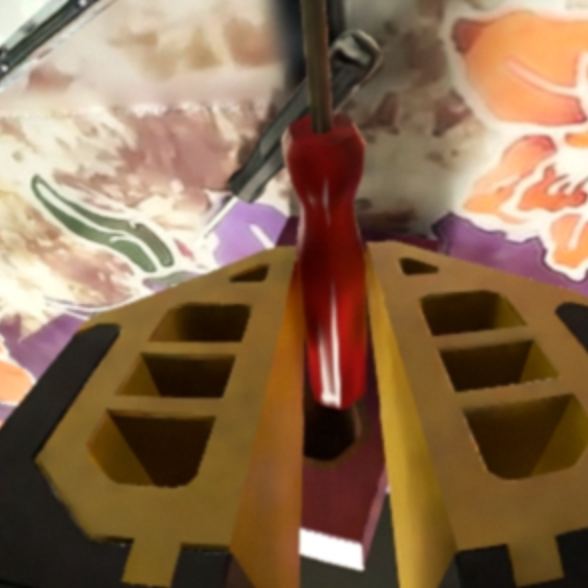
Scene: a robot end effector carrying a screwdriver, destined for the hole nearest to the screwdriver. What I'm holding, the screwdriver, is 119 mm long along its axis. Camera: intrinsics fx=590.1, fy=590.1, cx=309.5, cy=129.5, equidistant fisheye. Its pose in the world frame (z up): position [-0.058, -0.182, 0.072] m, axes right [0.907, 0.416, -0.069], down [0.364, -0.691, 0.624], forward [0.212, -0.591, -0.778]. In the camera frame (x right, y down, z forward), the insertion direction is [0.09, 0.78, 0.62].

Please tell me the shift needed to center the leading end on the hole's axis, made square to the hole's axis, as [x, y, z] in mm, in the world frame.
[-3.4, -1.9, 2.9]

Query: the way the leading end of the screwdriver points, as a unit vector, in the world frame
[0.48, -0.86, 0.16]

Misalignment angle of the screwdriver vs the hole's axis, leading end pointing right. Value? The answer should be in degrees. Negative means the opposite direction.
-2

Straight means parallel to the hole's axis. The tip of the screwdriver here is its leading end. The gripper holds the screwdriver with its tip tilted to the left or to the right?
The tip is tilted to the left.

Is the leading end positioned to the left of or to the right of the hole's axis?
right

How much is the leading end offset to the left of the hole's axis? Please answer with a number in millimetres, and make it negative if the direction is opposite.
-4.3

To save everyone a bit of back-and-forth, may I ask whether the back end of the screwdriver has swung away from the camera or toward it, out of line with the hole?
Away

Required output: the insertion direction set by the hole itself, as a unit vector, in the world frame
[0.49, -0.87, 0.00]
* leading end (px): (339, 394)
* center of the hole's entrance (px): (321, 423)
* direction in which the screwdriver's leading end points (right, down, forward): [0.07, 0.87, 0.49]
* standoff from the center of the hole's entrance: 8.3 mm
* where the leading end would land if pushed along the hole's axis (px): (341, 411)
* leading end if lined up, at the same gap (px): (318, 407)
